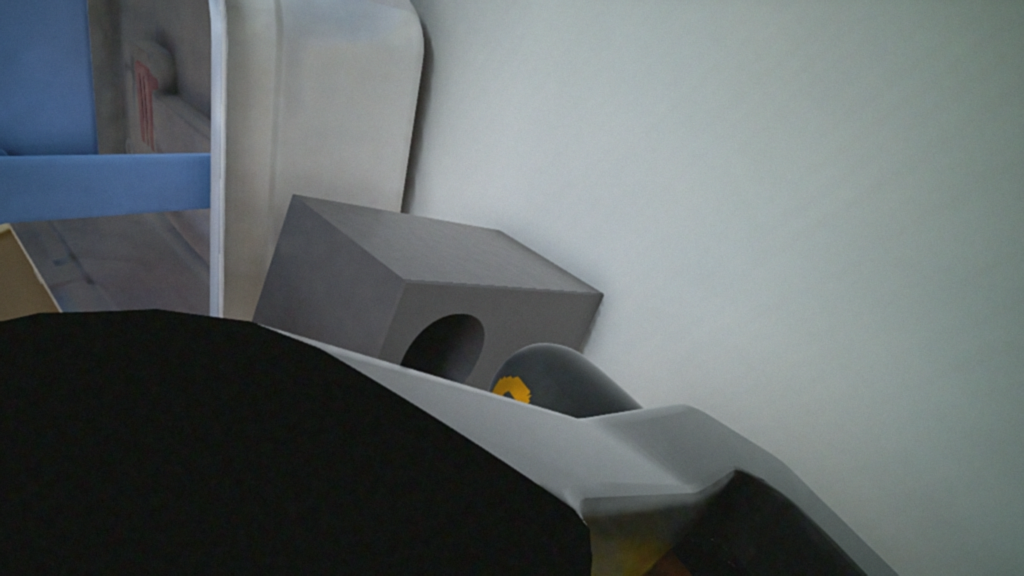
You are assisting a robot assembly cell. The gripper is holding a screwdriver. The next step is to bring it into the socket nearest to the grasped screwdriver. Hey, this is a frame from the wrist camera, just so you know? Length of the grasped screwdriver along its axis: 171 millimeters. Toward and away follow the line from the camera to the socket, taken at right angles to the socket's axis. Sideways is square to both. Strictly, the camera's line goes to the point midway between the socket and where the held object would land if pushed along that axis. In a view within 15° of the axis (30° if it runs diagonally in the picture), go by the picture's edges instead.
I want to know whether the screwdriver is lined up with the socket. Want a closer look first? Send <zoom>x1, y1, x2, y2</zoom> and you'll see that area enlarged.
<zoom>230, 80, 620, 470</zoom>
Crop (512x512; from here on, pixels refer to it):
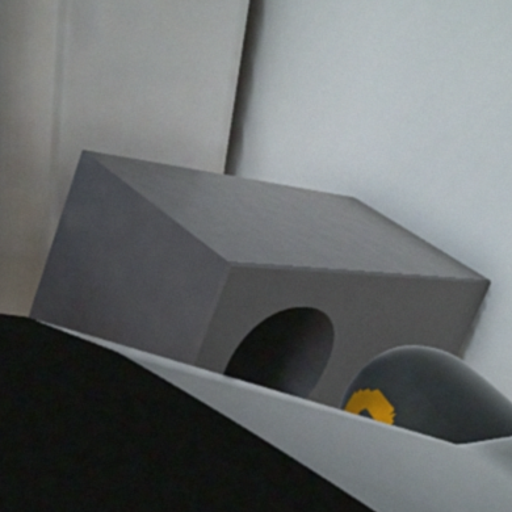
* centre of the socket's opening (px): [278, 368]
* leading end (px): [383, 383]
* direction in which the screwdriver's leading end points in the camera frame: [-0.52, -0.54, 0.67]
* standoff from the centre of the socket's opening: 21.0 mm
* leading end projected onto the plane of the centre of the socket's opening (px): [261, 289]

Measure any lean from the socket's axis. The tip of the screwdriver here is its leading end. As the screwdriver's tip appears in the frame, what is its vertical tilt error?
Tip tilted up

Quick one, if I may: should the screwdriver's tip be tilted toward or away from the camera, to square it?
Toward

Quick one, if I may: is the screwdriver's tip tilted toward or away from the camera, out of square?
Away

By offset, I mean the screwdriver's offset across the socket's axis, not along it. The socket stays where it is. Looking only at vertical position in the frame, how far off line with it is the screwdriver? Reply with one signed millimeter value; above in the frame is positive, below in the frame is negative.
+6.3 mm

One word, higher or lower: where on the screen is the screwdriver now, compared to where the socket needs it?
higher

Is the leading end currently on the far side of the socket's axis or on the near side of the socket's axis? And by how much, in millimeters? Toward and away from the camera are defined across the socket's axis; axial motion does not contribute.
12.9 mm to the near side

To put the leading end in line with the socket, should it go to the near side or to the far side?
far side
